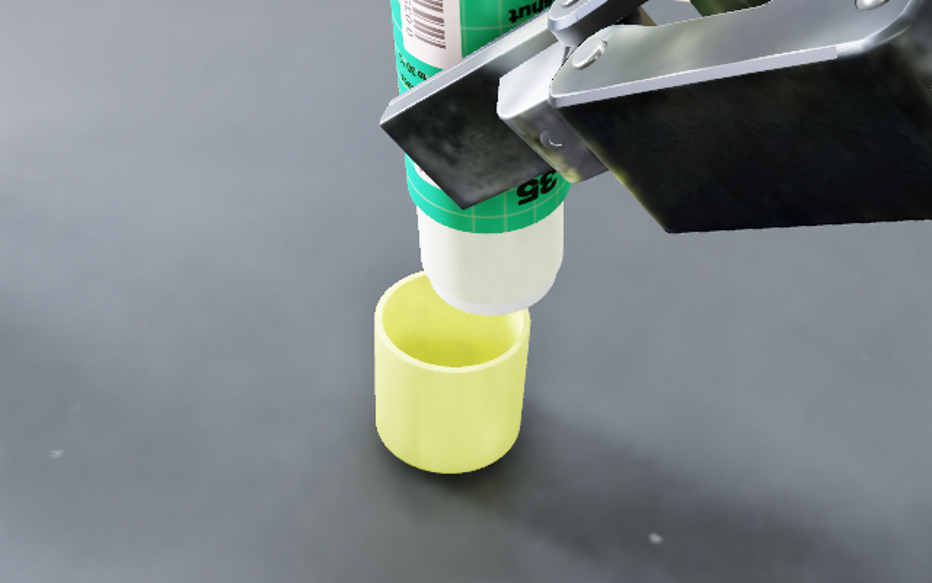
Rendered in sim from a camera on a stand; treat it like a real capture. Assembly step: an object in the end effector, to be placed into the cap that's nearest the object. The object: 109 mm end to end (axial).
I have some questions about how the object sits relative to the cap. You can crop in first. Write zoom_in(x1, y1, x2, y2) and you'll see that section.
zoom_in(120, 0, 670, 550)
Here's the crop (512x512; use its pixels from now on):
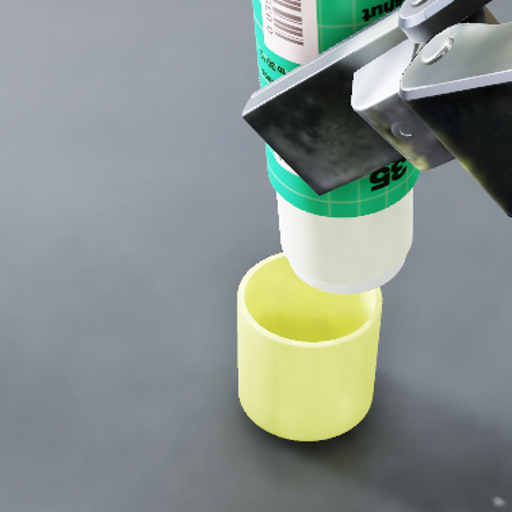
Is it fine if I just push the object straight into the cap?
No. Tilt the object's rear end 4 deg right and 6 deg farther from the camera, pivoting on its bottom. Shift the object 7.2 mm left and 4.3 mm closer to the camera. Then guide it straight in.
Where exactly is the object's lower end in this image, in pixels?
(347, 252)
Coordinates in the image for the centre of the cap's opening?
(310, 296)
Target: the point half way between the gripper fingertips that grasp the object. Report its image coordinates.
(310, 80)
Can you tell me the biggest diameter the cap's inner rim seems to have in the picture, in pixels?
132
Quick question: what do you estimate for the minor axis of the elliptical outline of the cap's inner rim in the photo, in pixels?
88
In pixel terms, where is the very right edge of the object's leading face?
(406, 252)
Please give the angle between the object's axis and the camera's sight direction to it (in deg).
44
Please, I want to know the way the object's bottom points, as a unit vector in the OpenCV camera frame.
[0.04, 0.68, 0.73]
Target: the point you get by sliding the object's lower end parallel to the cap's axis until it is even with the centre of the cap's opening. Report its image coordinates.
(344, 284)
